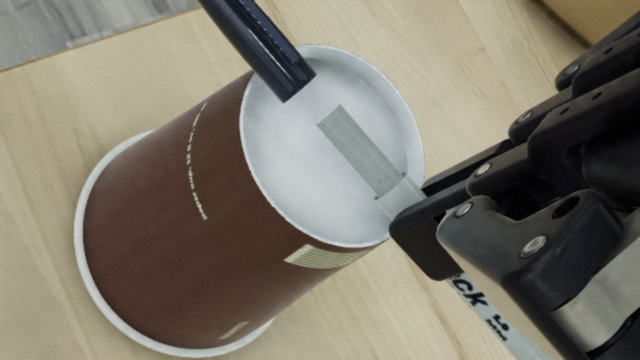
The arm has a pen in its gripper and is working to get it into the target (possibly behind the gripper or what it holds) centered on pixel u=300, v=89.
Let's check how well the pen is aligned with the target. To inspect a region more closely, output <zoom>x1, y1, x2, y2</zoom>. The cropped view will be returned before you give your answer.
<zoom>250, 50, 430, 230</zoom>
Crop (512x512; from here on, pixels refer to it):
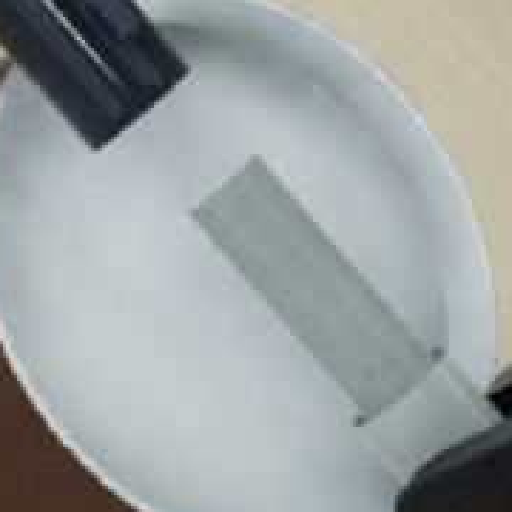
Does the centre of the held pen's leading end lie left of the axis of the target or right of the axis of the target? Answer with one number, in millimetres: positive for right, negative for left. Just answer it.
1
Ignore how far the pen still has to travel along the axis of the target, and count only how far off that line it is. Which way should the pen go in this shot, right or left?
It should go left.
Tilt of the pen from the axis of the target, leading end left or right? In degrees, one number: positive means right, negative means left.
0
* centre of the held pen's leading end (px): (220, 182)
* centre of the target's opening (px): (142, 112)
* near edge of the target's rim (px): (143, 113)
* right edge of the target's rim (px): (184, 76)
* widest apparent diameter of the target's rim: 109 px
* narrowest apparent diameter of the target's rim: 3 px
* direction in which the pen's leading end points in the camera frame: [-0.66, -0.75, -0.12]
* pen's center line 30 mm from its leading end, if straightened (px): (418, 414)
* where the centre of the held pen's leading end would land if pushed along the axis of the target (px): (152, 103)
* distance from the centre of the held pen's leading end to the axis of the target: 3 mm
